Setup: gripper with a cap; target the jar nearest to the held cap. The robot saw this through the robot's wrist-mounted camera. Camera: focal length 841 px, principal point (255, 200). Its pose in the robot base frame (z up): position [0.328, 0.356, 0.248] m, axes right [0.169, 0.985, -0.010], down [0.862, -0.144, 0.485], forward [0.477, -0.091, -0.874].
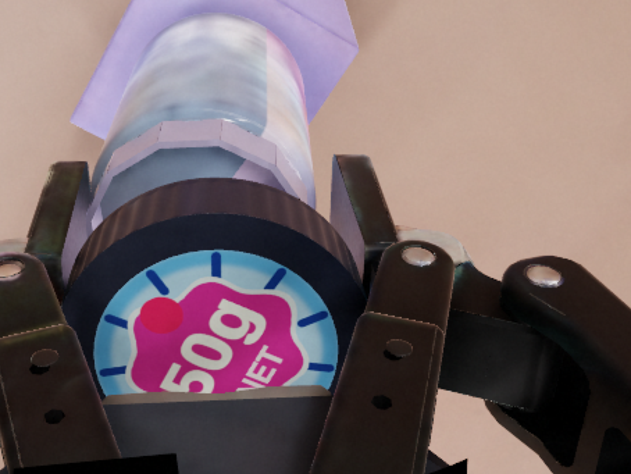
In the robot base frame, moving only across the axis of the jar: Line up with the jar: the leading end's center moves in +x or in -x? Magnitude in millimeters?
1 mm -x

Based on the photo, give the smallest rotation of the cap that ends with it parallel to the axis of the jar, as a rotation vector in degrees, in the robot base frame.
[4, 3, 0]

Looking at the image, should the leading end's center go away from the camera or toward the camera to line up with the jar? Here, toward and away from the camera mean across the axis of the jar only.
away

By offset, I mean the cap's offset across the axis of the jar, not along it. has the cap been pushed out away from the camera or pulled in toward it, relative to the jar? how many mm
pulled in toward the camera, 1 mm

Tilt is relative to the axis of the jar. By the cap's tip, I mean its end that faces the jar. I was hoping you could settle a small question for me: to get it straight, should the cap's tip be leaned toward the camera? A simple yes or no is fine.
Yes

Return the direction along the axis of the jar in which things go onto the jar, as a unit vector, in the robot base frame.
[0.00, 0.00, -1.00]

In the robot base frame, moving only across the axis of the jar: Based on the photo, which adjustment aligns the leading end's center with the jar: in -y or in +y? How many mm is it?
5 mm -y

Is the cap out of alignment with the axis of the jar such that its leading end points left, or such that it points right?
left

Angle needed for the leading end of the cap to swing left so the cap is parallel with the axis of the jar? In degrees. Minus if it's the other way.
-3

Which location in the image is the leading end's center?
(215, 311)

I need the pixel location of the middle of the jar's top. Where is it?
(198, 240)

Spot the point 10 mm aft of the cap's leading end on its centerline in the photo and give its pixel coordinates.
(215, 344)

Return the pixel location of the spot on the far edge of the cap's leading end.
(202, 428)

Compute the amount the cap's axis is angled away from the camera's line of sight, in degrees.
33

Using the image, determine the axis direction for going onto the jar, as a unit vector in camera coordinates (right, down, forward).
[0.01, -0.49, 0.87]

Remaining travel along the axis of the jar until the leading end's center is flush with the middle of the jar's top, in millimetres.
24 mm
